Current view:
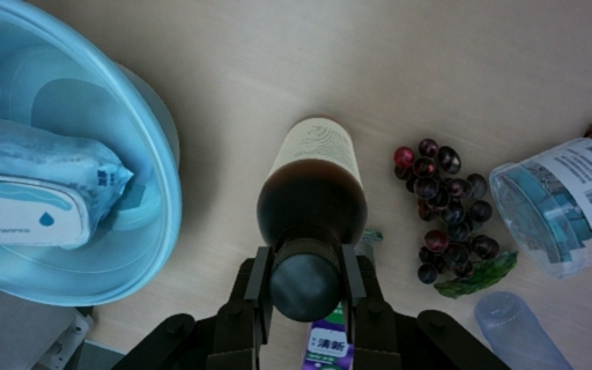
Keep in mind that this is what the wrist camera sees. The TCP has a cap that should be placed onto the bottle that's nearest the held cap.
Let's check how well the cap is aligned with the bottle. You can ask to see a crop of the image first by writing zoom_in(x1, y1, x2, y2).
zoom_in(230, 170, 390, 330)
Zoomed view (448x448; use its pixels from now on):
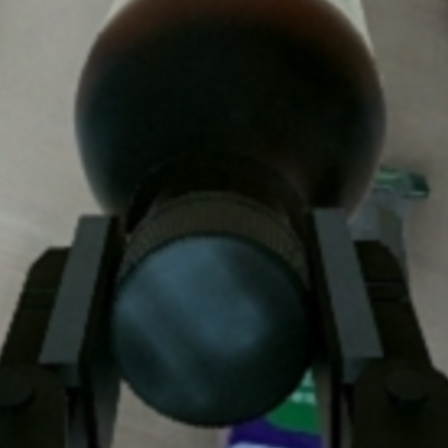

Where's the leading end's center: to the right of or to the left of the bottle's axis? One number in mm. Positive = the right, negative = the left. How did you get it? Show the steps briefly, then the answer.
Leading end at [213, 283], bottle at [218, 231]
Gap along the axis ≈ 13.5 mm
Pushed straight on, it lands at [218, 231]
Its miss has a component of 0.8 px to the right
Scale that way ≈ 5.78 px/mm
Offset = 0.8 / 5.78 = 0.1 mm
Answer: 0.1

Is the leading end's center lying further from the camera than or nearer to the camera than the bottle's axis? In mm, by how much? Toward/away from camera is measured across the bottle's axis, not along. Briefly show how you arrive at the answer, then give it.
Leading end at [213, 283], bottle at [218, 231]
Gap along the axis ≈ 13.5 mm
Pushed straight on, it lands at [218, 231]
Its miss has a component of 0.9 px further from the camera
Scale that way ≈ 4.72 px/mm
Offset = 0.9 / 4.72 = 0.2 mm
Answer: Further, 0.2 mm

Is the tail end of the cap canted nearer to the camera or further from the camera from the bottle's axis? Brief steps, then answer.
Leading end at [213, 283]
10 mm back along its center line: [212, 311]
If it were straight, that would be at [209, 327]
The difference has a component of 14.6 px nearer to the camera
At about 5.2 px/mm, that's 14.6 / 5.2 = 2.8 mm
Its tail end leans asin(2.8 / 10) = 16° that way, so its leading end points further from the camera
Answer: Nearer

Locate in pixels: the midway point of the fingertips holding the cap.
[213, 282]

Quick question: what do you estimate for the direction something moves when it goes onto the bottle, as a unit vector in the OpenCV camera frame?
[0.09, -0.42, 0.90]
